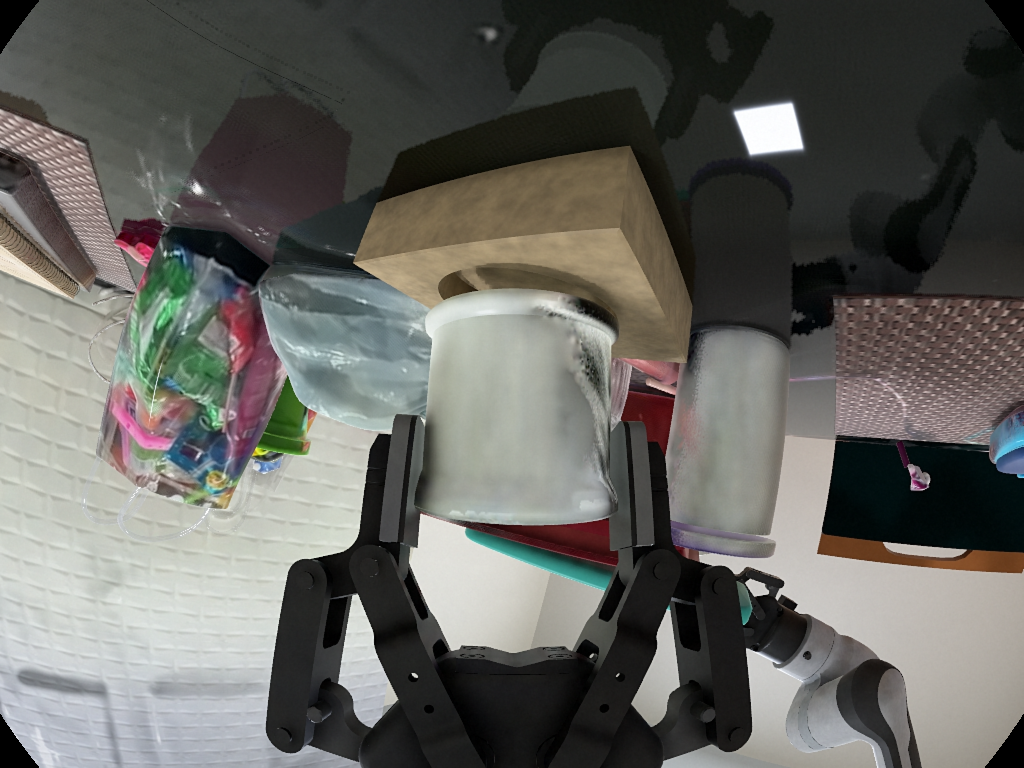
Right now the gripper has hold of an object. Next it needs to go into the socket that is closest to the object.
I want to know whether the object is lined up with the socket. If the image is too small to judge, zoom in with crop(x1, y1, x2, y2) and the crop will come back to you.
crop(330, 180, 740, 590)
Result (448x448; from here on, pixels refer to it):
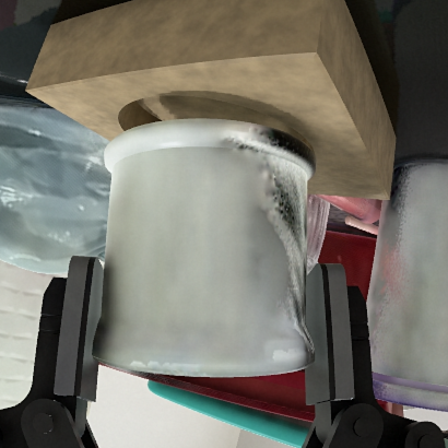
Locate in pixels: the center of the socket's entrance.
[215, 142]
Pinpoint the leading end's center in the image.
[210, 156]
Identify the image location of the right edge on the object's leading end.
[311, 163]
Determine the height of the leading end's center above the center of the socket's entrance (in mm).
7.4
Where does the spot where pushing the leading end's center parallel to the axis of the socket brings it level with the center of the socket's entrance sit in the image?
[215, 134]
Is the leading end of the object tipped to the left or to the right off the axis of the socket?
Left
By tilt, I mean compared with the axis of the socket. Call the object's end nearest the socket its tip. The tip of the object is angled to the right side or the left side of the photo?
It is angled to the left side.
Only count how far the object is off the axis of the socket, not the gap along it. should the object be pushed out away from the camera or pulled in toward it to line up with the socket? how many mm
pushed out away from the camera, 7.4 mm
